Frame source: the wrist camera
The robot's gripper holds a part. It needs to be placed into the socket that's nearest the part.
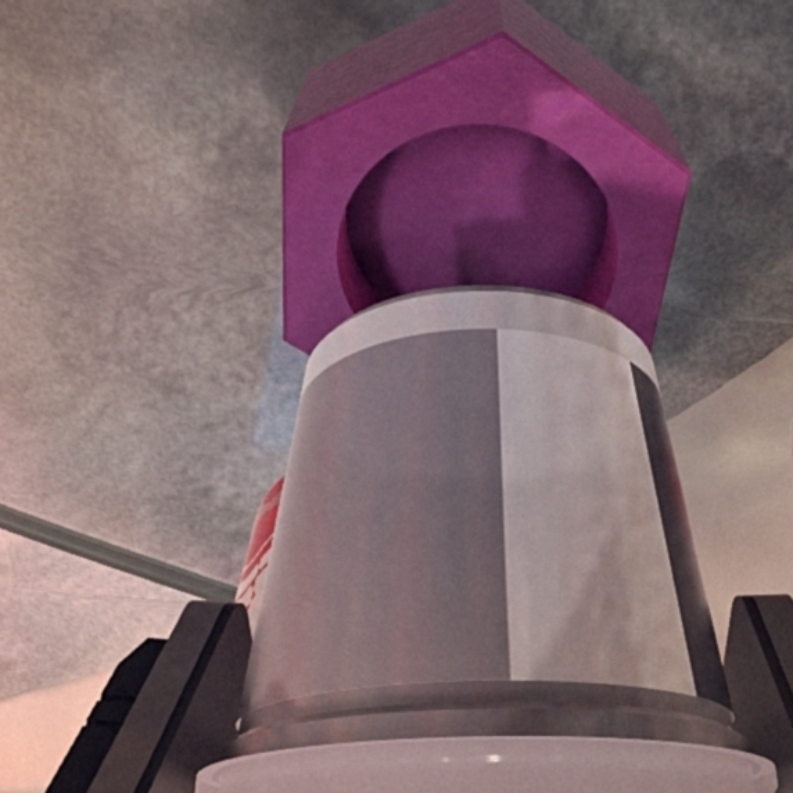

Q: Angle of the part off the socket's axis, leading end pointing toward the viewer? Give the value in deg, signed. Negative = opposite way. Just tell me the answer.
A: 29.1
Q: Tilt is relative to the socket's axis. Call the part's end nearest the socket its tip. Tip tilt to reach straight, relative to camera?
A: 29.1° away from the camera.
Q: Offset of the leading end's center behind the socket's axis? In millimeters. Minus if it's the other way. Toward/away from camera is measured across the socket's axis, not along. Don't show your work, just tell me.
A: -16.2
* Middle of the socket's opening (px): x=477, y=261
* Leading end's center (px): x=479, y=374
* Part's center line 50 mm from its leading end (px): x=485, y=716
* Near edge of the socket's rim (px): x=474, y=123
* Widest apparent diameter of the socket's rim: 281 px
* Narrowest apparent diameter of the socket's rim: 254 px
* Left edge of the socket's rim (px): x=337, y=265
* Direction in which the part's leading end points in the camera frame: [-0.01, -0.89, 0.45]
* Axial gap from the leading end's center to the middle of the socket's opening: 71.1 mm
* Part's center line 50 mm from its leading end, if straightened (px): x=485, y=618
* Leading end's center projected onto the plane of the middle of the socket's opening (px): x=475, y=191
